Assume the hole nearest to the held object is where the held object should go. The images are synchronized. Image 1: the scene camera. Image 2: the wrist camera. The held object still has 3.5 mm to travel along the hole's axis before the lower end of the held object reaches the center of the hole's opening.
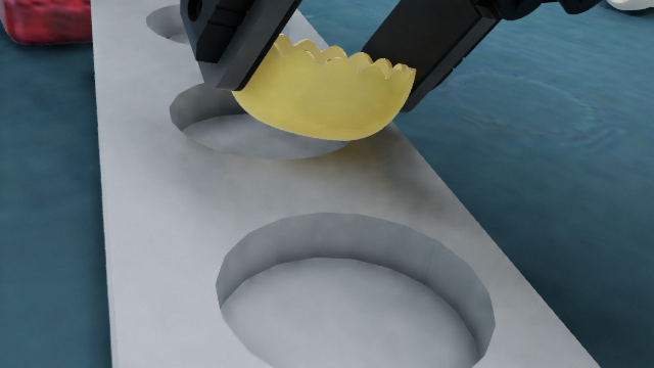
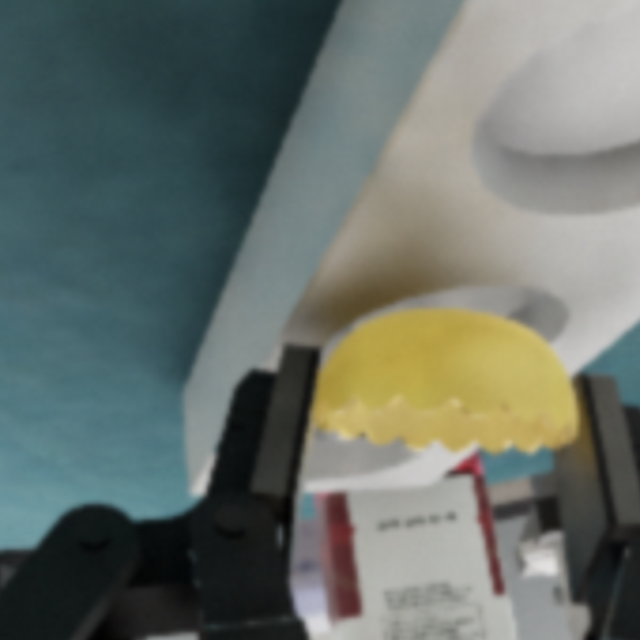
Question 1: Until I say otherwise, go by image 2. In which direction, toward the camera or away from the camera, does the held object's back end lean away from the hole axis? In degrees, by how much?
7° away
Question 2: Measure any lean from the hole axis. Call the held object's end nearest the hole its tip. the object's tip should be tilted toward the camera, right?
no
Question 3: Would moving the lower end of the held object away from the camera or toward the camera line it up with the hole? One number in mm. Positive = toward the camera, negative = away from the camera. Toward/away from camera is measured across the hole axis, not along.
-16.4
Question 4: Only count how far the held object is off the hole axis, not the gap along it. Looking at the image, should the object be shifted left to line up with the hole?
Yes
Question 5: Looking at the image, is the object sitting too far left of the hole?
No
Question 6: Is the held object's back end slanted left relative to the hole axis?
yes
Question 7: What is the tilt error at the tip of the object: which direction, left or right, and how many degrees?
Right, 15°
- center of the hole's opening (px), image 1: (265, 113)
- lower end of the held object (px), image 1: (304, 127)
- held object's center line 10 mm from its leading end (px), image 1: (313, 87)
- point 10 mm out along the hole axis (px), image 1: (268, 79)
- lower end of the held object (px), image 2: (451, 327)
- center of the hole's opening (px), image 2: (447, 344)
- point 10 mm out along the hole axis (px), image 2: (456, 390)
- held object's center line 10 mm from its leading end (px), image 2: (447, 380)
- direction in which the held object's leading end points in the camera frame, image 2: [0.11, -0.87, 0.47]
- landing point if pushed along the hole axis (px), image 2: (447, 310)
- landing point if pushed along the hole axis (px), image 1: (303, 139)
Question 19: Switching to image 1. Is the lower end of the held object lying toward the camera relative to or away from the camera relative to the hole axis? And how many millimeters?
12.8 mm toward
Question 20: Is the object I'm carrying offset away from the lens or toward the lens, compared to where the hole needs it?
It's offset toward the lens.
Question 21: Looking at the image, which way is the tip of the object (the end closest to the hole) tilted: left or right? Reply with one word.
left
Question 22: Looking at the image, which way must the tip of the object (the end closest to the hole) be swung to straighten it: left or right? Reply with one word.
right
